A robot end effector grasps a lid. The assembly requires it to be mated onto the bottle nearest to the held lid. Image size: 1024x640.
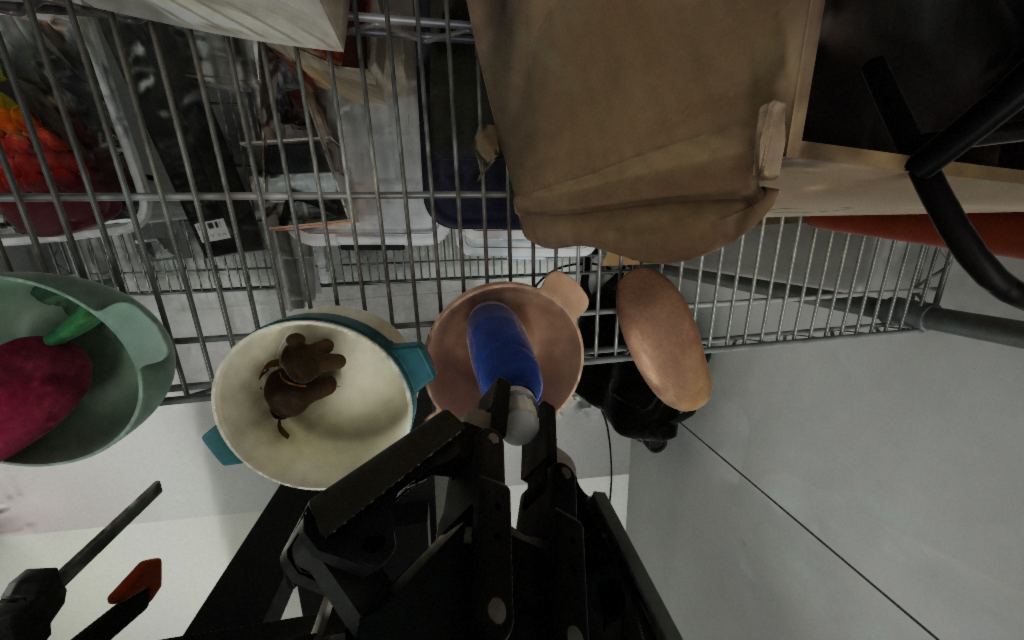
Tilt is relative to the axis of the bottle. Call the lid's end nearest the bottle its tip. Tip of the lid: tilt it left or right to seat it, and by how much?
Left by 2°
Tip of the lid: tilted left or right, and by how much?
Right by 2°
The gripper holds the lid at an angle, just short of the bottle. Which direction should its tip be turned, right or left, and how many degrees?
Left, 2 degrees
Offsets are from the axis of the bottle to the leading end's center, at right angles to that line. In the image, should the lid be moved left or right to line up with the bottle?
Right
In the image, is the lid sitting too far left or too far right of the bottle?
Left
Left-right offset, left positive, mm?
3.9 mm
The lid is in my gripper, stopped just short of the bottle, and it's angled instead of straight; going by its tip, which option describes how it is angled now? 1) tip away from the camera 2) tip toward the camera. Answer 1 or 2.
1
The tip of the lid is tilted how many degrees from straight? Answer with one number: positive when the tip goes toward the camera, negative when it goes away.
-6°
